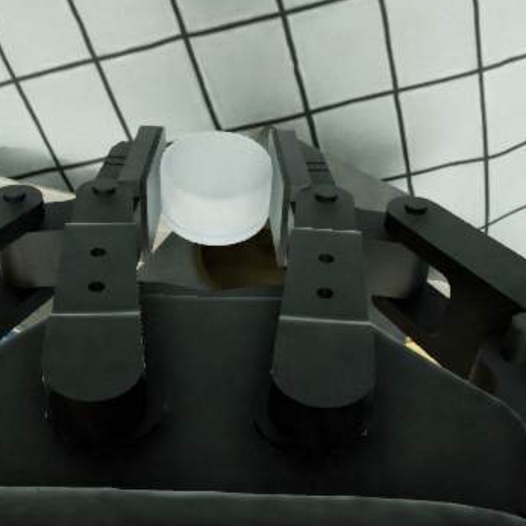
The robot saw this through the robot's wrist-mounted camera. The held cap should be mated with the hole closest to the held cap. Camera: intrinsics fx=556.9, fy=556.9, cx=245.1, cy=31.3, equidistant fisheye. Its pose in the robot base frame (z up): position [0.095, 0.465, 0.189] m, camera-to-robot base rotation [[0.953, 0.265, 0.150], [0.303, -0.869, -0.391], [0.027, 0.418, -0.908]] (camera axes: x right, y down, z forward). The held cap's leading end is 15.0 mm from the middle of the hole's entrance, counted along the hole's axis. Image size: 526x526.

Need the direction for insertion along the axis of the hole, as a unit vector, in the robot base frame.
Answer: [0.00, -1.00, 0.00]
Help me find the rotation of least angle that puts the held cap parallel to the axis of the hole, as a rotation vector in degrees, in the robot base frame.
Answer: [0, 0, -15]
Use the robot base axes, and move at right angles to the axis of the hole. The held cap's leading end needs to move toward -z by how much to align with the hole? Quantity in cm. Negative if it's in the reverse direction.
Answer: -0.4
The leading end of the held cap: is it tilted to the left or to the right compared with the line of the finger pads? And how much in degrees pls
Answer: 0 deg
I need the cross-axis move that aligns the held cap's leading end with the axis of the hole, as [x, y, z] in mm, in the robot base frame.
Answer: [16.4, 0.0, 4.1]
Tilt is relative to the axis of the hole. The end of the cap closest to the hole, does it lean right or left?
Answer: It leans right.
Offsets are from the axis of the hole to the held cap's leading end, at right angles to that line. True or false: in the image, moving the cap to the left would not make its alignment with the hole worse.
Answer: False
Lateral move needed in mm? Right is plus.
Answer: 17 mm
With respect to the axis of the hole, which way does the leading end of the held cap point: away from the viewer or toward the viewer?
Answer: away
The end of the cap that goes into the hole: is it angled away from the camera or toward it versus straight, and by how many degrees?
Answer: Away from the camera, 5°
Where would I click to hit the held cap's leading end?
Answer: (215, 206)
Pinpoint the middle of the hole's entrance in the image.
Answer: (254, 261)
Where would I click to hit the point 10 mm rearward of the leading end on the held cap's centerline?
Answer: (215, 180)
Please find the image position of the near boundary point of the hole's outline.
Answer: (239, 299)
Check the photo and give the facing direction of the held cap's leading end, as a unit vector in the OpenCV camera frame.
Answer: [-0.05, 0.91, 0.42]
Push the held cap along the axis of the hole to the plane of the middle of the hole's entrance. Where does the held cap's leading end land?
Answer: (201, 241)
